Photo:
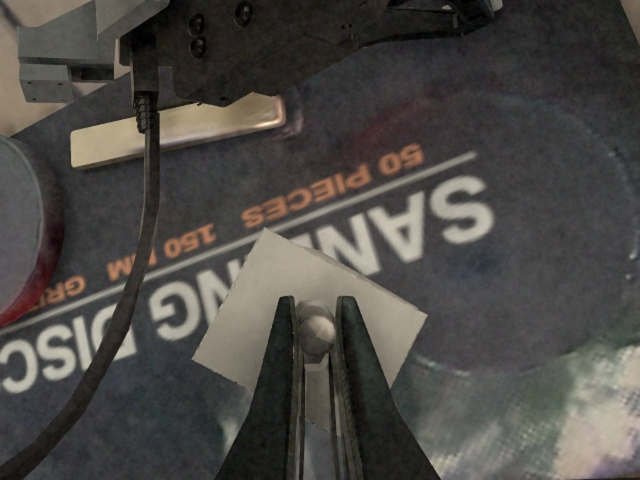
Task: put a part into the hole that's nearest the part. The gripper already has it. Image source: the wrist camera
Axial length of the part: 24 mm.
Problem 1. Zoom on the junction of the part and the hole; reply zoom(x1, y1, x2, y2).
zoom(210, 220, 380, 390)
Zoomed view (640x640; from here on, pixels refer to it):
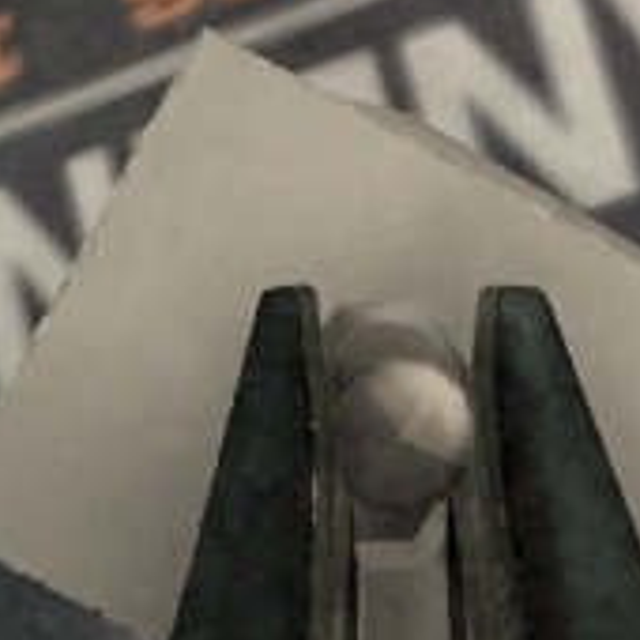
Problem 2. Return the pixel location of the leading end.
(382, 373)
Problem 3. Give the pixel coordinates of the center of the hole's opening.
(359, 460)
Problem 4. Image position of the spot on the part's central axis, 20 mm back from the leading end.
(400, 428)
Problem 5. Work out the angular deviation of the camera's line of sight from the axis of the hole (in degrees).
6°
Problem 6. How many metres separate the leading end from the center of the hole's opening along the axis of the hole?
Can't tell exactly from nearly end-on: about 0.000 to 0.018 m. A side view would settle it.
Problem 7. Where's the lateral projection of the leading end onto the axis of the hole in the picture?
(363, 471)
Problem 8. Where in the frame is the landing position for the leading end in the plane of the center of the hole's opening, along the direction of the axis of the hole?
(377, 367)
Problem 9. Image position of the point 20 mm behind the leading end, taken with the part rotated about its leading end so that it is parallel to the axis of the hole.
(399, 396)
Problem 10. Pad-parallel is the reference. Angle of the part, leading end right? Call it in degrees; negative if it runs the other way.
-2
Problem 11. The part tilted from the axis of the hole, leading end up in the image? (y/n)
yes
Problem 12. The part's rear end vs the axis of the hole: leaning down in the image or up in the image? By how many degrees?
down, 5°
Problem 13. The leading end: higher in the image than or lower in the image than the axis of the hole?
higher
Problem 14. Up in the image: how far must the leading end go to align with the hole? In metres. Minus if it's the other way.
-0.006
